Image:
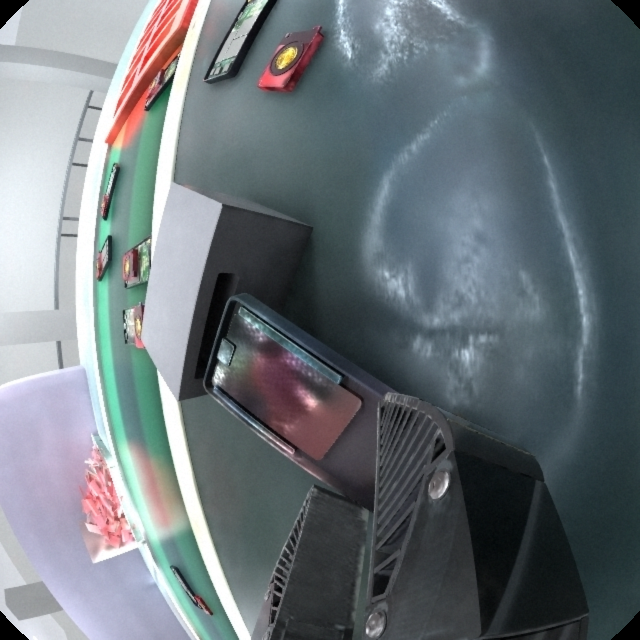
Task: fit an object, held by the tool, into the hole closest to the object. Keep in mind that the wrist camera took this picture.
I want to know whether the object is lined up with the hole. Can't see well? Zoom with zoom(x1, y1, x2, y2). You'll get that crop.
zoom(60, 200, 450, 590)
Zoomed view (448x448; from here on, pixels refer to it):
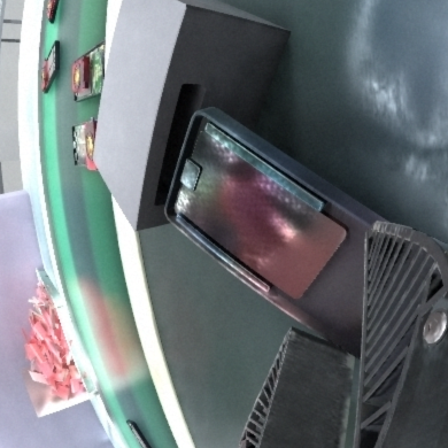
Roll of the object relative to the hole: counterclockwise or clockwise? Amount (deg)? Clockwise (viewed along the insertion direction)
2 deg counterclockwise
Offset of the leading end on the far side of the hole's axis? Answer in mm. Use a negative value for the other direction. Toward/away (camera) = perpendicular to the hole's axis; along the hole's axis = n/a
0.2
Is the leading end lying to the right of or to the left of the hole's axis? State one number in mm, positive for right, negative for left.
-1.9
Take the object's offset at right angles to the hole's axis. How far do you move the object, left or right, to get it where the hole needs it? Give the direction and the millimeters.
1.9 mm right
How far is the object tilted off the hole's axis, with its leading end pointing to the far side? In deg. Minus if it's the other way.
-16
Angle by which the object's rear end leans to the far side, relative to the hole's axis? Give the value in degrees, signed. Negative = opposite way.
16
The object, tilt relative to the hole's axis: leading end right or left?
Left
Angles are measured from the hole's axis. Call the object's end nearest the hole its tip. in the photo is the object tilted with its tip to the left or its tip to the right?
left
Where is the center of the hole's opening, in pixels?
(177, 149)
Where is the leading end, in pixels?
(183, 163)
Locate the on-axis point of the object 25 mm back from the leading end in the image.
(235, 204)
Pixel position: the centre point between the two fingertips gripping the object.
(360, 292)
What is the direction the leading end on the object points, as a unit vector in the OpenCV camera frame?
[-0.81, -0.53, 0.24]
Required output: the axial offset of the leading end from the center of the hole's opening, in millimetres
6.8
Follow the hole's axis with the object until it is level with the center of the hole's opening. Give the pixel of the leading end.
(174, 153)
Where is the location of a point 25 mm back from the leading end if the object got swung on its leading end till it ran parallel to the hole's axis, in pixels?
(222, 205)
